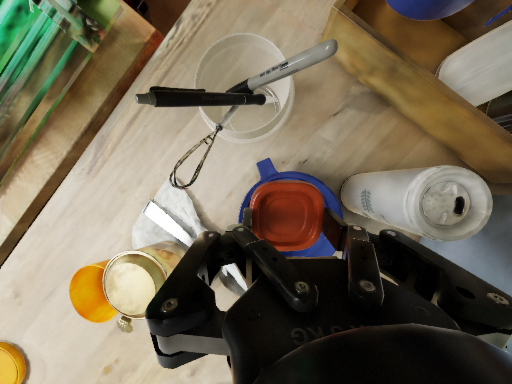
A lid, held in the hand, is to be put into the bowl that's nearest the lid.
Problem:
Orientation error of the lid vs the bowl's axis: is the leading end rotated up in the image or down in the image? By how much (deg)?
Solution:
Up, 12°

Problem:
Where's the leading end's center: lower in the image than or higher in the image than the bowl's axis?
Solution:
Higher

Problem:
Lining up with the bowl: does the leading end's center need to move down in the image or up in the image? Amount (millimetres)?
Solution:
Down, 11 mm

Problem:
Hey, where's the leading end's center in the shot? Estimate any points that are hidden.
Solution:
(285, 215)

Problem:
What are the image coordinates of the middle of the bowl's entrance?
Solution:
(289, 223)

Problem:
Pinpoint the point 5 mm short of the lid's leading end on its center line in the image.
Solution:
(286, 217)

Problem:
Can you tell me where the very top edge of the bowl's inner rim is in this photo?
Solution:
(290, 173)

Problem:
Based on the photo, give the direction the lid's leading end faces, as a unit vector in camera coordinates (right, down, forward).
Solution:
[-0.02, -0.26, 0.97]

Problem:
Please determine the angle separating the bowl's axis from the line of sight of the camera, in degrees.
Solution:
15°

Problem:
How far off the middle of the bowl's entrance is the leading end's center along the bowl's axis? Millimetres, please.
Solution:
Hard to tell from nearly end-on: about 7 to 26 mm. A side view would help.

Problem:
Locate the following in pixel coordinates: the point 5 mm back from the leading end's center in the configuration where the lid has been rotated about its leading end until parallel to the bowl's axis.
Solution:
(286, 216)

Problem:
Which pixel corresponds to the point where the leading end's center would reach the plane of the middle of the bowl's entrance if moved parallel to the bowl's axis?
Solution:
(284, 213)

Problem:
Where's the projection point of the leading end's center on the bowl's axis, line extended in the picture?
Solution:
(290, 226)

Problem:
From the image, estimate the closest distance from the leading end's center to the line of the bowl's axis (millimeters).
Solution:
12 mm
